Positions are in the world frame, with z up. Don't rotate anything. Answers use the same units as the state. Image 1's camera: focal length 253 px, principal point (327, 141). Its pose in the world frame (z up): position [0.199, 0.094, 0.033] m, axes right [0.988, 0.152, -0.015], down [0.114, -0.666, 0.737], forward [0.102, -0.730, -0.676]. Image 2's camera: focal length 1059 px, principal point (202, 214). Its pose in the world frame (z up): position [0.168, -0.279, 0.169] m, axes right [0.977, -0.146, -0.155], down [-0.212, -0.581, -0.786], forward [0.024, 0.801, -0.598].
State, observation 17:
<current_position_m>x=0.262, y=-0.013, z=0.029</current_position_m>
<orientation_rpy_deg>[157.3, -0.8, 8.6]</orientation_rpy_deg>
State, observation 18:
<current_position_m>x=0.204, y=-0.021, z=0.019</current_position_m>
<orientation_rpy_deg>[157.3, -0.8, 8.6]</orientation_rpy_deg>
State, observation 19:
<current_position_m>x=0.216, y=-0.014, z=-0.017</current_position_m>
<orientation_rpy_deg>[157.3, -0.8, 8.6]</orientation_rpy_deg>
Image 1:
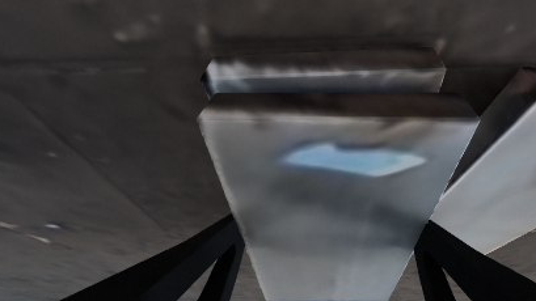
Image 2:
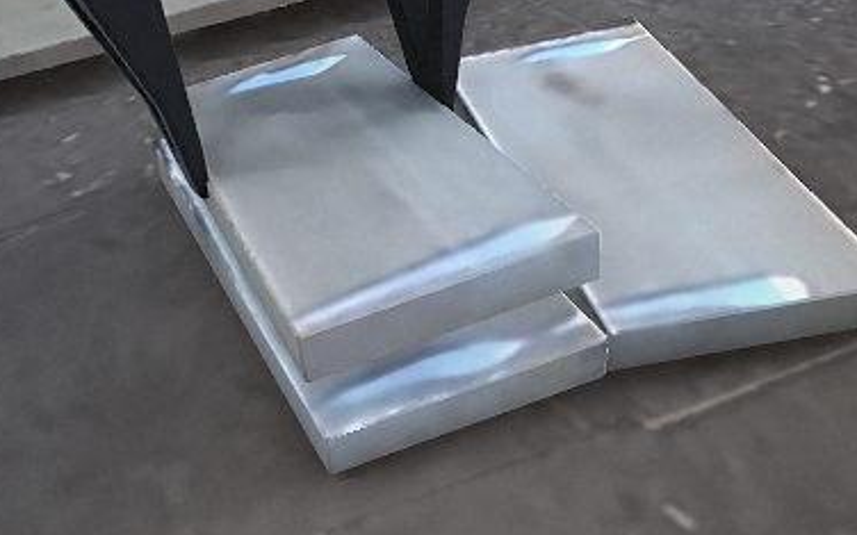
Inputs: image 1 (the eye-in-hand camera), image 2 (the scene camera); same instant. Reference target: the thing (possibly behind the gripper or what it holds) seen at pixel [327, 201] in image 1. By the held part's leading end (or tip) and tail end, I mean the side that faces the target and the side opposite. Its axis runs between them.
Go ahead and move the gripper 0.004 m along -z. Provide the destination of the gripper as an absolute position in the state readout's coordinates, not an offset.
x=0.216, y=-0.014, z=-0.021

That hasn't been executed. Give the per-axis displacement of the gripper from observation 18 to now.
x=0.012, y=0.007, z=-0.036
